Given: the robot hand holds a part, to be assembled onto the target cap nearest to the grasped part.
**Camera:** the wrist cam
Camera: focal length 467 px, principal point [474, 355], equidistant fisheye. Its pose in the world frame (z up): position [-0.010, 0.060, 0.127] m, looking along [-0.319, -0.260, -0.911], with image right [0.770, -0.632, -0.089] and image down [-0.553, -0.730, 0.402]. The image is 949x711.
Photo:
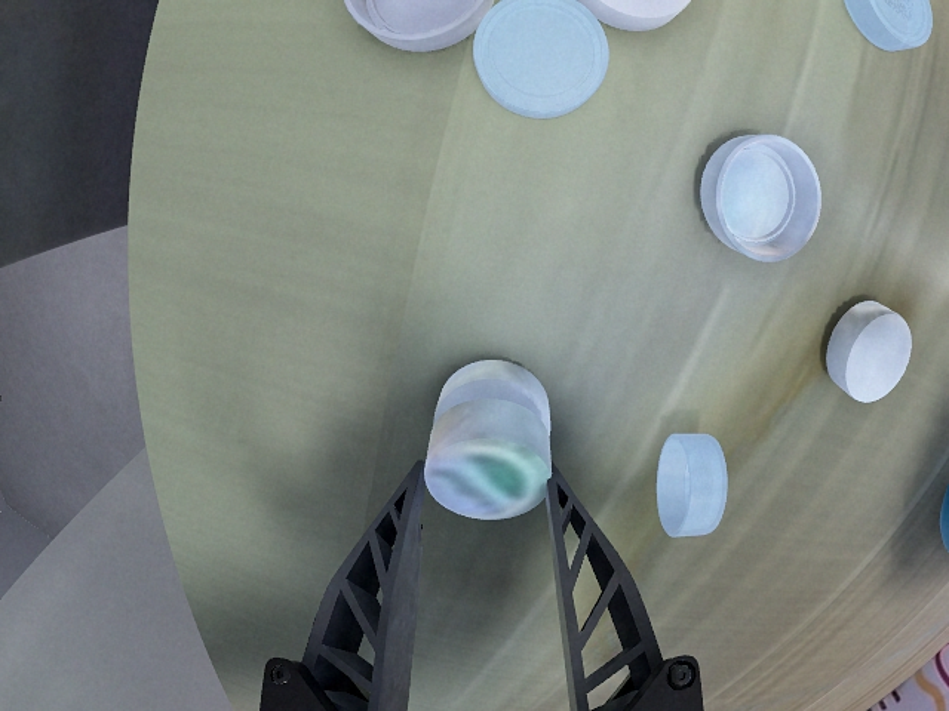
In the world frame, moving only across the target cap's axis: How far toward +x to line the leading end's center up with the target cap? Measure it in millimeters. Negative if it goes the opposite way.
-0.1

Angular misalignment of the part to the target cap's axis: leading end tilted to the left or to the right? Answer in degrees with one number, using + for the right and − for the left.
-2

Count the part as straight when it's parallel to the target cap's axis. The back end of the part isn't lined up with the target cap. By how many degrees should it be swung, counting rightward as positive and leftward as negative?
-2°

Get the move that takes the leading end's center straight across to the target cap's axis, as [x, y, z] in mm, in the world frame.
[-0.1, -0.3, 0.0]

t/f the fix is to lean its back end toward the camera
true

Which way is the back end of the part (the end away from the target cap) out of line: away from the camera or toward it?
Away from the camera
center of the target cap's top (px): [491, 431]
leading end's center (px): [489, 443]
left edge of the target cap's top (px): [433, 425]
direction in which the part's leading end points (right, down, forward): [0.06, -0.56, 0.83]
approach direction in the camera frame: [0.09, -0.40, 0.91]
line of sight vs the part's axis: 45°
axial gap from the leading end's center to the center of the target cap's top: 6.5 mm
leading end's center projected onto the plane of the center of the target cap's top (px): [491, 430]
